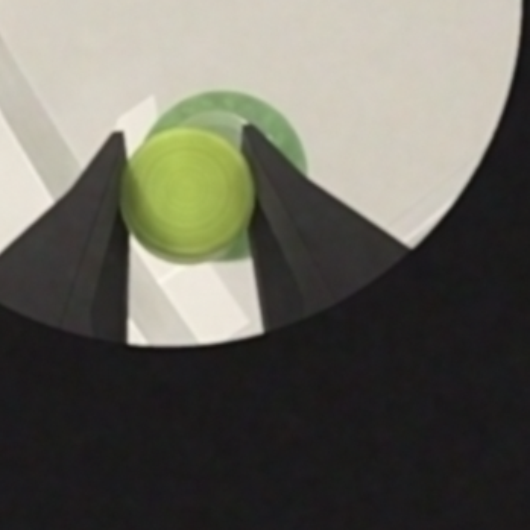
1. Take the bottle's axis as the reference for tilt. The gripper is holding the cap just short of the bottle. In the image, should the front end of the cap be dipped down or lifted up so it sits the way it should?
up
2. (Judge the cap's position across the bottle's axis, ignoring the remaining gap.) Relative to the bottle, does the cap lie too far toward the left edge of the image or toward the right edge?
It lies too far toward the left edge.
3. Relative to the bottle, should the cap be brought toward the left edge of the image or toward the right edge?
It should be brought toward the right edge.
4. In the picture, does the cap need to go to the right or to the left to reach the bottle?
It needs to go to the right.
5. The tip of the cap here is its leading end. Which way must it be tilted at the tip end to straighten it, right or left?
right
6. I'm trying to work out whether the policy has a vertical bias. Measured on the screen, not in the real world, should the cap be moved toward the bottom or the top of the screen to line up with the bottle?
Top
